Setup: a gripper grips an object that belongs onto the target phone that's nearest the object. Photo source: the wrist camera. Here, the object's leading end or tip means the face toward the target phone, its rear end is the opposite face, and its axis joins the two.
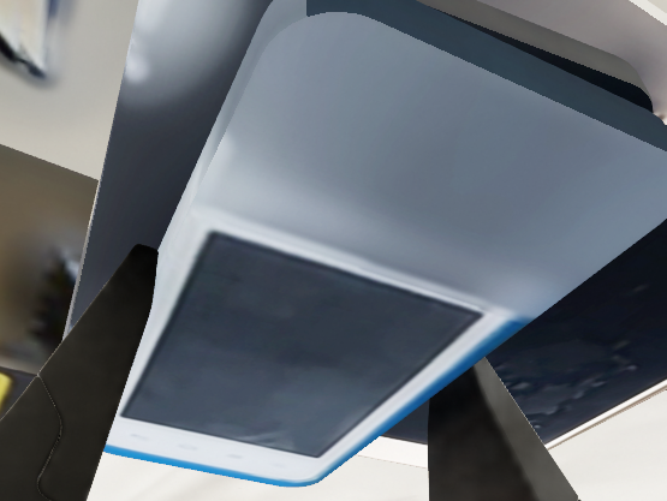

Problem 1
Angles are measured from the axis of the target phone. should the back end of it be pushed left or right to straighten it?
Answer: right

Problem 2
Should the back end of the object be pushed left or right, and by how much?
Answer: Right, 2°

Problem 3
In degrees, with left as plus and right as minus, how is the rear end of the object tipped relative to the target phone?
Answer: +2°

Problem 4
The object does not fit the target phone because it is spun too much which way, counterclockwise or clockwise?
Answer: clockwise

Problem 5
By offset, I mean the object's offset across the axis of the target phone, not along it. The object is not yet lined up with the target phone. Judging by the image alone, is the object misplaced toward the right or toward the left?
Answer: Toward the right

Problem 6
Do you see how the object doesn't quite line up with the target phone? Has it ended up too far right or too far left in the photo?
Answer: It's ended up too far right.

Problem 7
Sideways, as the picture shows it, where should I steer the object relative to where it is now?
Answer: Further left

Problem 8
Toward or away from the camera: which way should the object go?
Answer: Away from the camera

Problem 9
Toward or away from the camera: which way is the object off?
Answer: Toward the camera

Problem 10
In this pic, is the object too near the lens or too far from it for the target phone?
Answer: Too near
